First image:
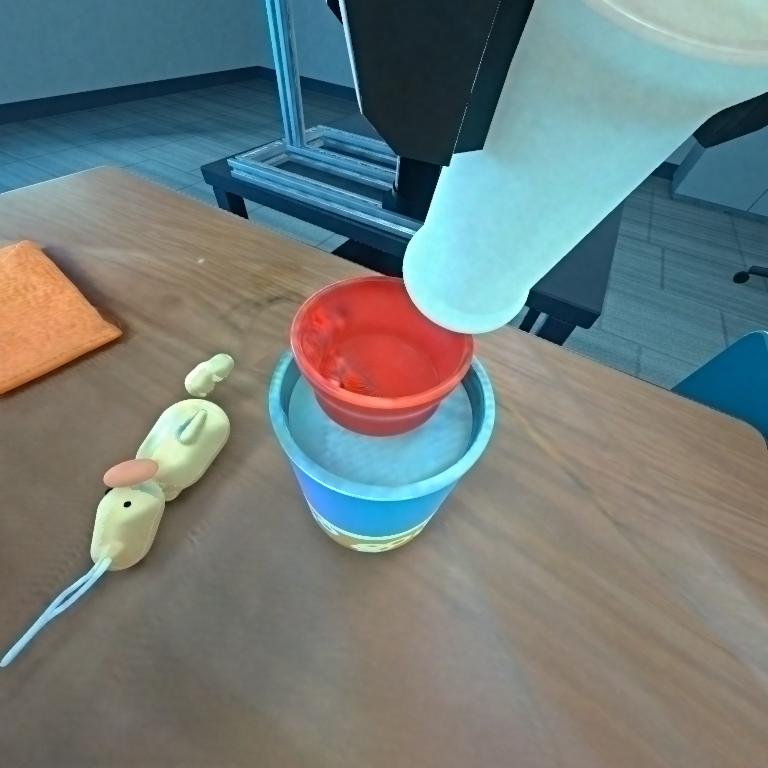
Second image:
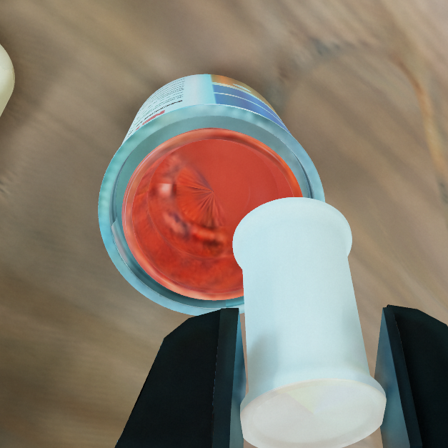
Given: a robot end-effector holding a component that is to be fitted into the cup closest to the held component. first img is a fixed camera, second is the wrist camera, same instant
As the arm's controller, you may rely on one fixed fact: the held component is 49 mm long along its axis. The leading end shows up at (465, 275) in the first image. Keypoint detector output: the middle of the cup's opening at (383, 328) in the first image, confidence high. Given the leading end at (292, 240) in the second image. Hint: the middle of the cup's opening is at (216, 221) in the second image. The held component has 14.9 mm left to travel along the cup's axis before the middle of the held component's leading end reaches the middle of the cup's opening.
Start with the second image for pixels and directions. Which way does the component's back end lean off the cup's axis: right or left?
Left
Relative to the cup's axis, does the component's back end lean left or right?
Left
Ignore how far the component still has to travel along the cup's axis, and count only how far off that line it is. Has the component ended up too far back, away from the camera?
Yes
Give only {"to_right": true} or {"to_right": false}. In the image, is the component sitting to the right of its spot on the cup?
{"to_right": true}
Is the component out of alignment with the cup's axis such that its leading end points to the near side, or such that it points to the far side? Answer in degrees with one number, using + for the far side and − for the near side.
-23
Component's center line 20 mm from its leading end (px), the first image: (507, 208)
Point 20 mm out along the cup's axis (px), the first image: (390, 257)
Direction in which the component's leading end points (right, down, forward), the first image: [-0.10, 0.23, 0.97]
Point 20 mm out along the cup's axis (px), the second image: (219, 249)
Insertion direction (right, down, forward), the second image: [-0.21, -0.40, 0.89]
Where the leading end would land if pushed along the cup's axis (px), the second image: (284, 220)
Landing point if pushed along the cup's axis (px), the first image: (449, 324)
